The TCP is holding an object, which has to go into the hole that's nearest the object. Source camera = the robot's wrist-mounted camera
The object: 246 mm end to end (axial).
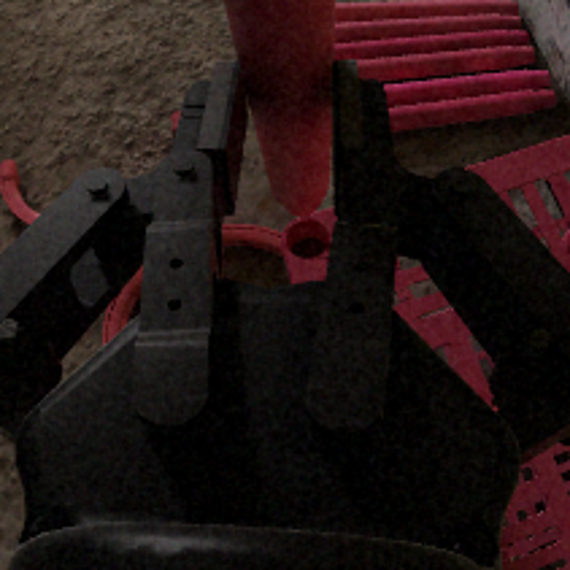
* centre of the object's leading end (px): x=301, y=197
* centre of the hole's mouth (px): x=307, y=238
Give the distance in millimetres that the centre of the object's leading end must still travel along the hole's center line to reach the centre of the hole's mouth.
Hard to tell from this far: probably 8 to 43 mm. A closer look would help.
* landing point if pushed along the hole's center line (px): x=305, y=229
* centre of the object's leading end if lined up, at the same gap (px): x=302, y=207
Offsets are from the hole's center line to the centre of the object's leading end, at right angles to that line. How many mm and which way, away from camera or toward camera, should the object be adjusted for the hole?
5.1 mm toward the camera.
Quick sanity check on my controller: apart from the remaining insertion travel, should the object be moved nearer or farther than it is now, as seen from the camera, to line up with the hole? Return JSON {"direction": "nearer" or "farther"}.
{"direction": "nearer"}
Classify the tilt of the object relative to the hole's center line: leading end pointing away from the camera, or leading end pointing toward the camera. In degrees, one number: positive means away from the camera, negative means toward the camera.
13
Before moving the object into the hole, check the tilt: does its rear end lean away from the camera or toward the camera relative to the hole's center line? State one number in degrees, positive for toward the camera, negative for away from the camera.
13
